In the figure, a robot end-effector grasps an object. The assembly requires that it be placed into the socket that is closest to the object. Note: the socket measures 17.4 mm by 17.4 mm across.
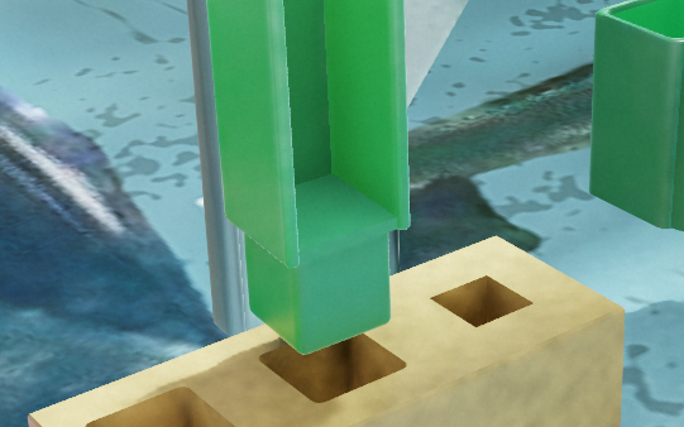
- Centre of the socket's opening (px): (332, 361)
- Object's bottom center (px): (320, 319)
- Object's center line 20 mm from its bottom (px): (313, 205)
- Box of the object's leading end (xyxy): [246, 280, 395, 360]
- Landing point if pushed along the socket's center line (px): (322, 348)
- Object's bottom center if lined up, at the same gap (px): (330, 331)
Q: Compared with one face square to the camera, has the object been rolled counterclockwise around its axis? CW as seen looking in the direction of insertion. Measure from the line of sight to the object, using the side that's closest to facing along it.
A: Yes
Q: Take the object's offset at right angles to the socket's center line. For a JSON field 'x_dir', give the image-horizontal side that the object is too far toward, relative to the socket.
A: left
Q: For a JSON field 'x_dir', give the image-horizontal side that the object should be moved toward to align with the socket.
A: right
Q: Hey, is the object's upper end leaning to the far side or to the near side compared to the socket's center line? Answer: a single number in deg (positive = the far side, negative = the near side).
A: -1
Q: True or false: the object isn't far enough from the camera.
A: False
